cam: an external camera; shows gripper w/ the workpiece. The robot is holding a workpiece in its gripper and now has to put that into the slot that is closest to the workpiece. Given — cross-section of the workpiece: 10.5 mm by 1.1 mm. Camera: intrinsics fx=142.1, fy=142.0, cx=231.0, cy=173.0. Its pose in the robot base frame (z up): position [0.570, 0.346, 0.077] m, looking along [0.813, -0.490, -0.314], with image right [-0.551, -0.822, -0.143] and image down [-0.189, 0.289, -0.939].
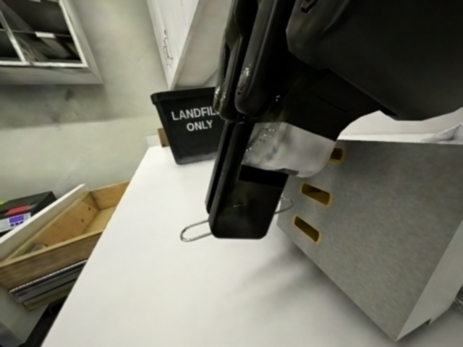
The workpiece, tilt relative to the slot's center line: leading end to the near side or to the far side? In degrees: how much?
8° to the near side

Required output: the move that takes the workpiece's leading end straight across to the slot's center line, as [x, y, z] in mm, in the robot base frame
[0.0, -0.7, 2.6]

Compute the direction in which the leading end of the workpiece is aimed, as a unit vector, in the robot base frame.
[-0.29, -0.96, 0.02]

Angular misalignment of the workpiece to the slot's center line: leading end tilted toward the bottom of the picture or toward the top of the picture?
Up

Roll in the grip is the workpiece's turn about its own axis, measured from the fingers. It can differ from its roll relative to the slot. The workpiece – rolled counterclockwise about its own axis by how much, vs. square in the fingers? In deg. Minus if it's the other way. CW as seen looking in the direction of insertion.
1

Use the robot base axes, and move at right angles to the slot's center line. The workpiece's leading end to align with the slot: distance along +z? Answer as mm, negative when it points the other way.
3

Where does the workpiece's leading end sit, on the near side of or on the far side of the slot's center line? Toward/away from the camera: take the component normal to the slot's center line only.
Far side
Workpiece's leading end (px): (291, 199)
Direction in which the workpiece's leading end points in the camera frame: [0.94, -0.24, 0.23]
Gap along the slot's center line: 13 mm
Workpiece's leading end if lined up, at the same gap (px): (292, 194)
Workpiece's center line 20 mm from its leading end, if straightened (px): (251, 202)
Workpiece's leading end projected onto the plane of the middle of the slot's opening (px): (313, 198)
